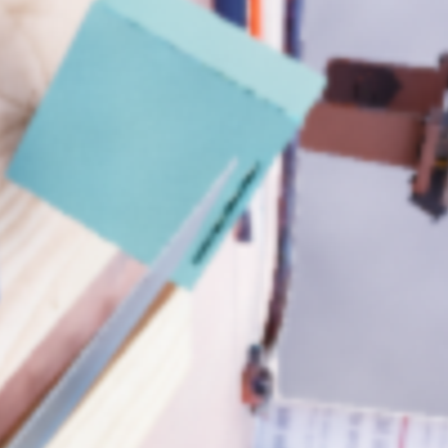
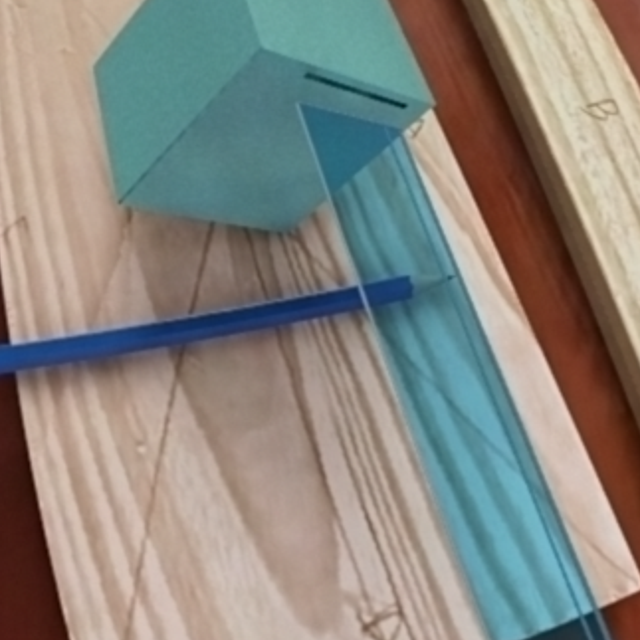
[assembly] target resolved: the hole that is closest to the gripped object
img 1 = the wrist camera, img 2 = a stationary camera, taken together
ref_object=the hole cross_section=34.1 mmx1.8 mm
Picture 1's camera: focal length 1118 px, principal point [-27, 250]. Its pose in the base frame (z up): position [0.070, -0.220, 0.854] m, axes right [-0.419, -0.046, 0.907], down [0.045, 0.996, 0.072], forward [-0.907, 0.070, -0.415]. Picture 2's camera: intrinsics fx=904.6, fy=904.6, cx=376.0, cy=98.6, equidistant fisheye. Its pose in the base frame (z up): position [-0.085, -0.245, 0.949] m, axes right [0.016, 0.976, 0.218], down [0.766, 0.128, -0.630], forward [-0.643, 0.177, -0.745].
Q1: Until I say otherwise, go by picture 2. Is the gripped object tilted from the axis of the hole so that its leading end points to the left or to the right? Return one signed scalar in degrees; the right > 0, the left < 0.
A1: 0
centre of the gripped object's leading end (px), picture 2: [350, 115]
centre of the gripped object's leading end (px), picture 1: [207, 210]
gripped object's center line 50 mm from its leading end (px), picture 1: [153, 281]
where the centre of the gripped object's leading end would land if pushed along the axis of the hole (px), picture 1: [210, 206]
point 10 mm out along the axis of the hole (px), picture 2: [372, 125]
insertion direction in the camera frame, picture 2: [-0.32, -0.77, 0.56]
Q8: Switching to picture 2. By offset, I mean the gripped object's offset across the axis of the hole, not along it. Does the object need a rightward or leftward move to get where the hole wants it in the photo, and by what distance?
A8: Rightward, 4 mm
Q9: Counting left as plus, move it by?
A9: -4 mm
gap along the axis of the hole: 4 mm
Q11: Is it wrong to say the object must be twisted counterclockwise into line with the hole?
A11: Yes
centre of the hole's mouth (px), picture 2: [358, 91]
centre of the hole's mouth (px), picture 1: [224, 216]
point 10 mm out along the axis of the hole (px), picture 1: [215, 228]
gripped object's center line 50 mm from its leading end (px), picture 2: [422, 303]
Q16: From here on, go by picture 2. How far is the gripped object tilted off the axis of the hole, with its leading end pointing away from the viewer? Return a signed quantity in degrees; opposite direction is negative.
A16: 0
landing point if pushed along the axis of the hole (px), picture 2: [345, 102]
